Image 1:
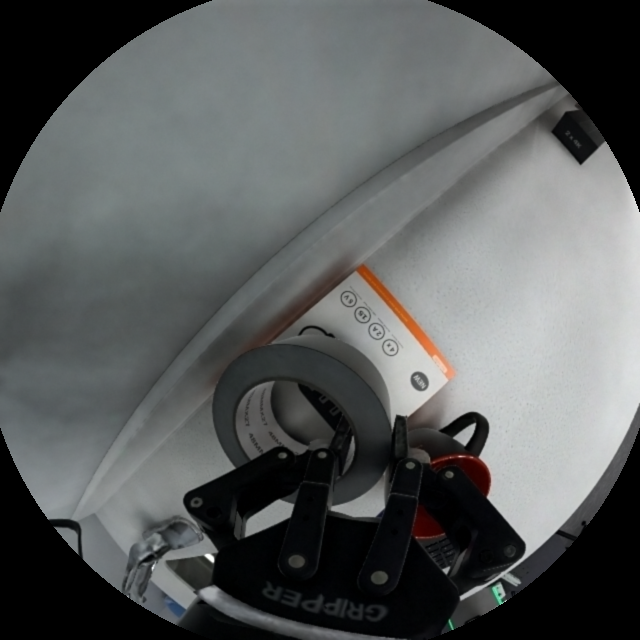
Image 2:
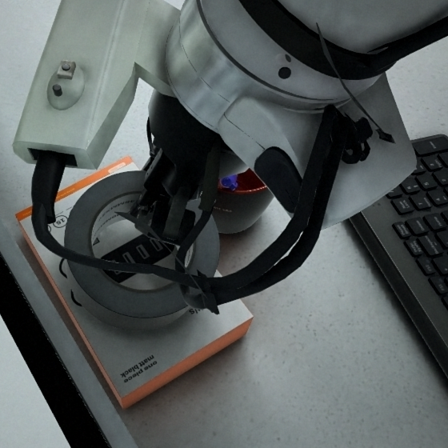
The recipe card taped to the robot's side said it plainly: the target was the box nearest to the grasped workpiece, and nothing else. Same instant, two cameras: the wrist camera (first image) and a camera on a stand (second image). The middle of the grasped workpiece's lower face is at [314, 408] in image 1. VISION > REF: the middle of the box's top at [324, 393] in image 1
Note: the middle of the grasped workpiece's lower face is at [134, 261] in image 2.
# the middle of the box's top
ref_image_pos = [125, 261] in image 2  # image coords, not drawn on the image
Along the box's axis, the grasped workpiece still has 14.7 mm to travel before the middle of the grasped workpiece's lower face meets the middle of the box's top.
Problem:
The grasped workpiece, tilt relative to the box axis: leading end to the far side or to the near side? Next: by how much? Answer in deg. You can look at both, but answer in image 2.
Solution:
8° to the far side
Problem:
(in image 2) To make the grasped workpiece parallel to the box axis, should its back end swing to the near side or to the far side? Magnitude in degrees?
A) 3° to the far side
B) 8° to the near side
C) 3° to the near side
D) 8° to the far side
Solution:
D
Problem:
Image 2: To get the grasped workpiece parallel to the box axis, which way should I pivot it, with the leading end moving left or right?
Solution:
right
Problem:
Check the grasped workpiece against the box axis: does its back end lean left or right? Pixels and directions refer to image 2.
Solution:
right
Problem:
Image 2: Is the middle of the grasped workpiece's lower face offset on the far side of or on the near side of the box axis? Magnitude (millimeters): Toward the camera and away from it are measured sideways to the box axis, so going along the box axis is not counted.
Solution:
7.2 mm to the near side
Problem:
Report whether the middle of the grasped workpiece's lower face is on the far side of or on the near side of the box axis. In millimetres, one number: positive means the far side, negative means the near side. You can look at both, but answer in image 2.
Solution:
-7.2
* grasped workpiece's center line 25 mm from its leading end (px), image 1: [303, 422]
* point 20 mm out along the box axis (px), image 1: [320, 398]
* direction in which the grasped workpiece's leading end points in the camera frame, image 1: [0.26, -0.05, 0.96]
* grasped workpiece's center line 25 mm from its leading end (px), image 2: [138, 251]
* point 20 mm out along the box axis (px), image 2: [124, 251]
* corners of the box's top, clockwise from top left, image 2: [14, 214], [128, 154], [255, 316], [120, 398]
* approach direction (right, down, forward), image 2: [0.09, 0.51, 0.86]
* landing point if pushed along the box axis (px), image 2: [135, 268]
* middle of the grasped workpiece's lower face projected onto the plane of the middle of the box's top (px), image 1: [317, 403]
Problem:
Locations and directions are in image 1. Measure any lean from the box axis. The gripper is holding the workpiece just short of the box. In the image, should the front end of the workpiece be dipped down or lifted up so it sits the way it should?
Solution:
down
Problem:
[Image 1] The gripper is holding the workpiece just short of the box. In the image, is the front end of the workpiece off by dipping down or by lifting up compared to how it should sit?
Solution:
up
